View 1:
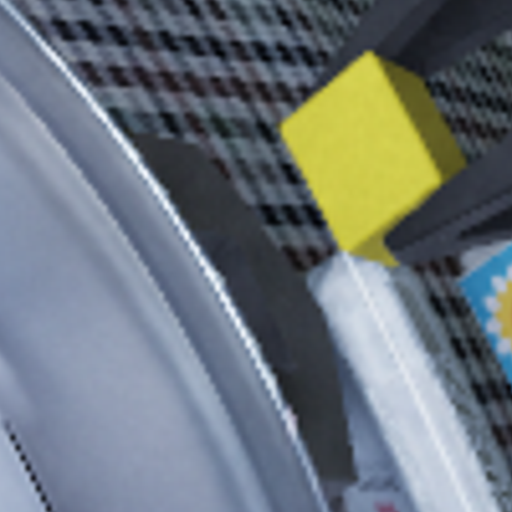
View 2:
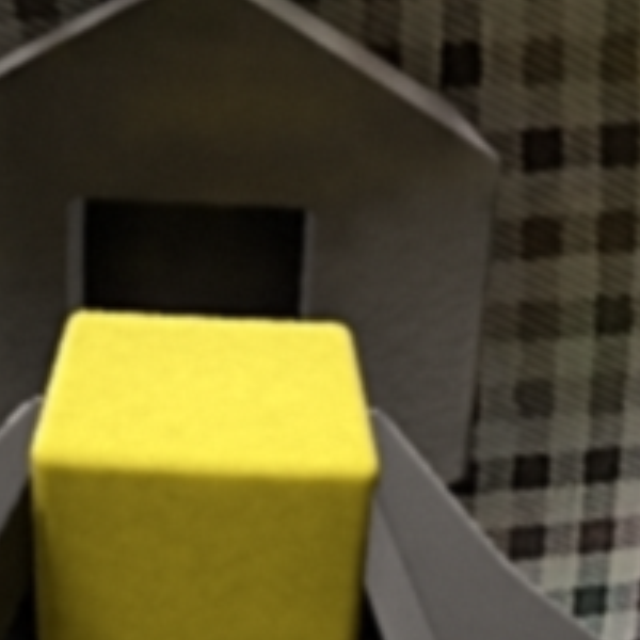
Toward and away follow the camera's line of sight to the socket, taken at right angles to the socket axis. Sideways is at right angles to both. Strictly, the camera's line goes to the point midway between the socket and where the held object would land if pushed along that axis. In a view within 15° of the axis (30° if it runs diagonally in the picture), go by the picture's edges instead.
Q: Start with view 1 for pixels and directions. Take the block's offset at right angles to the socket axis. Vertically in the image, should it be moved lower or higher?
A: Lower

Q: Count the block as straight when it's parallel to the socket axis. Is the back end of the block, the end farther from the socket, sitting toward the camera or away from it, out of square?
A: Away from it

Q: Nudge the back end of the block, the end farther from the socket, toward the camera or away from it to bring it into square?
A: Toward the camera
